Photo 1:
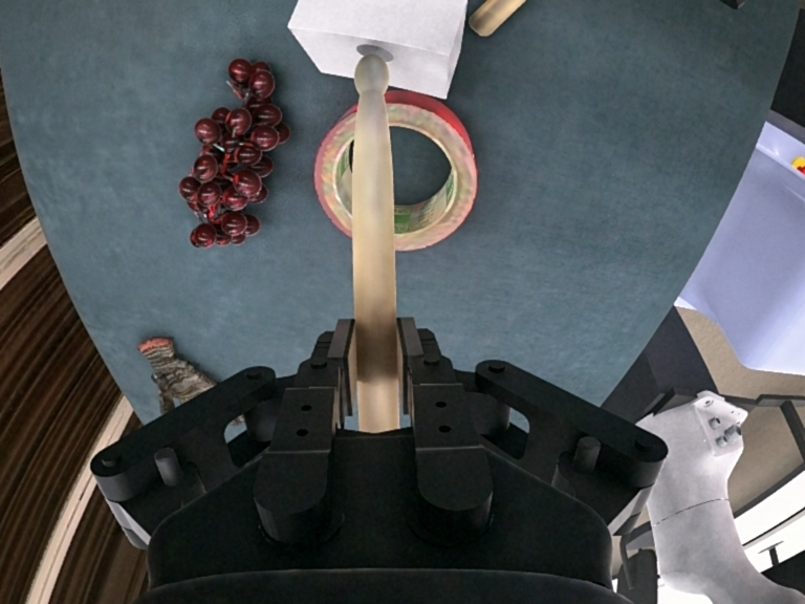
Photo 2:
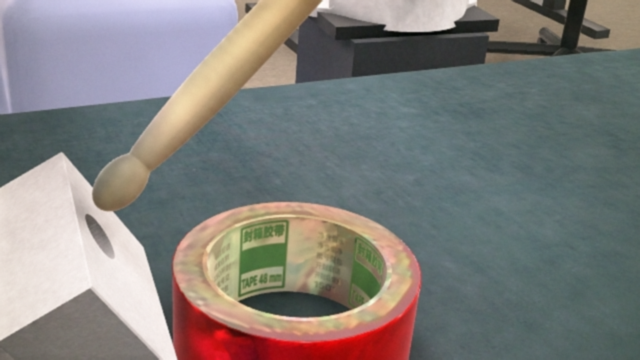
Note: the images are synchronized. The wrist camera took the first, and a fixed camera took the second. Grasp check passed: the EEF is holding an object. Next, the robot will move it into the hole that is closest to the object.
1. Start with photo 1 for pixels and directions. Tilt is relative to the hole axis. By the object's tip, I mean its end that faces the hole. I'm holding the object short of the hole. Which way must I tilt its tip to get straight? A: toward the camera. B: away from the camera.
A
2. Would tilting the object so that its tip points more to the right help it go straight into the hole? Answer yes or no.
yes
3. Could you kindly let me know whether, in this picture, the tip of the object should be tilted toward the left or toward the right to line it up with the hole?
The tip should be tilted toward the right.
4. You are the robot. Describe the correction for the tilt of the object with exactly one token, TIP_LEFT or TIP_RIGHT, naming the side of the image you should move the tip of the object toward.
TIP_RIGHT
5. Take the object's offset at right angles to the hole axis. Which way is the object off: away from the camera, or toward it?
toward
